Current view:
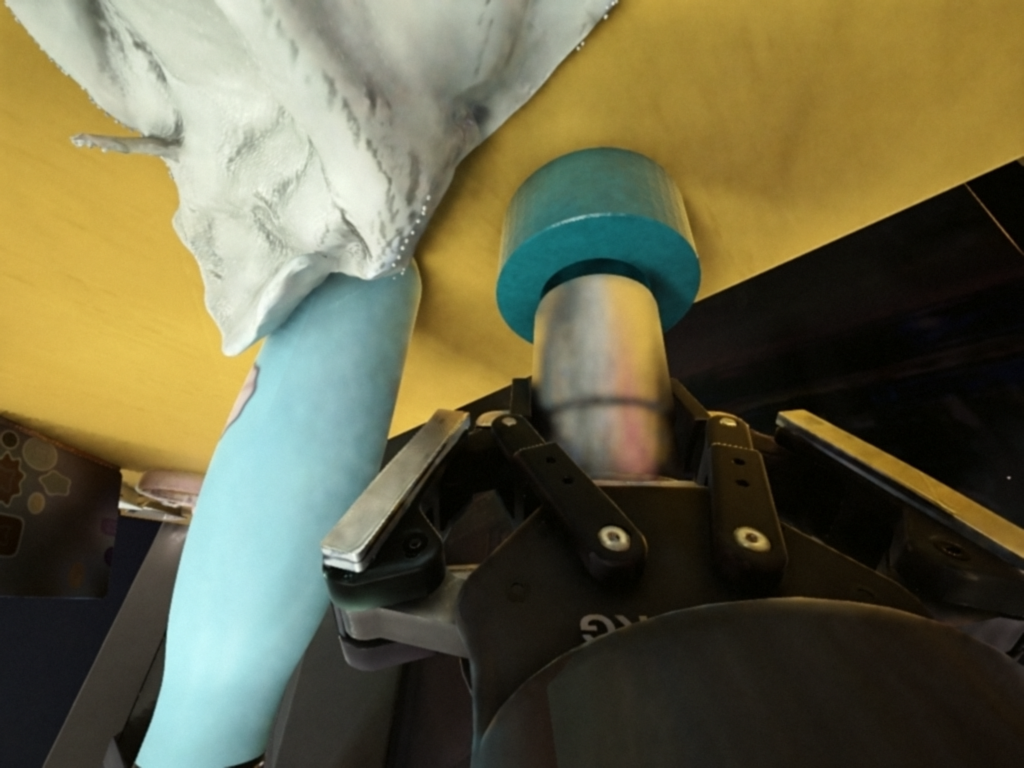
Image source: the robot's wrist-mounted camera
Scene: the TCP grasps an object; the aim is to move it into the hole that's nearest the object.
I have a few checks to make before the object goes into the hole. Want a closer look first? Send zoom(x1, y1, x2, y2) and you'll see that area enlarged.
zoom(400, 100, 850, 550)
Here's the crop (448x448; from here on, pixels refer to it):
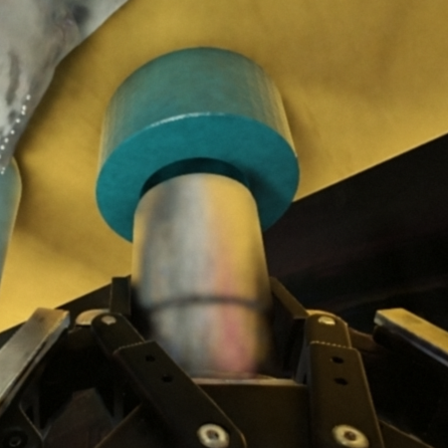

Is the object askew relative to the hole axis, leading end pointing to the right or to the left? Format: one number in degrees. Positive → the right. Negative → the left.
1

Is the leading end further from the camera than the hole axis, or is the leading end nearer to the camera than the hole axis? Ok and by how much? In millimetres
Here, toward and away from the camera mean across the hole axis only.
Nearer, 14.0 mm

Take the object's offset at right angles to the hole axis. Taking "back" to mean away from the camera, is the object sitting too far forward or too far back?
too far forward

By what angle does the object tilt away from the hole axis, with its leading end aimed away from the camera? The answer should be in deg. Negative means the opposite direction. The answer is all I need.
-4

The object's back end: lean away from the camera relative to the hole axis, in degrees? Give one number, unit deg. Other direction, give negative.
4
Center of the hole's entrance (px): [192, 199]
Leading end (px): [193, 208]
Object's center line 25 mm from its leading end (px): [195, 255]
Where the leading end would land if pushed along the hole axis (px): [191, 179]
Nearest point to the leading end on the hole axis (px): [194, 227]
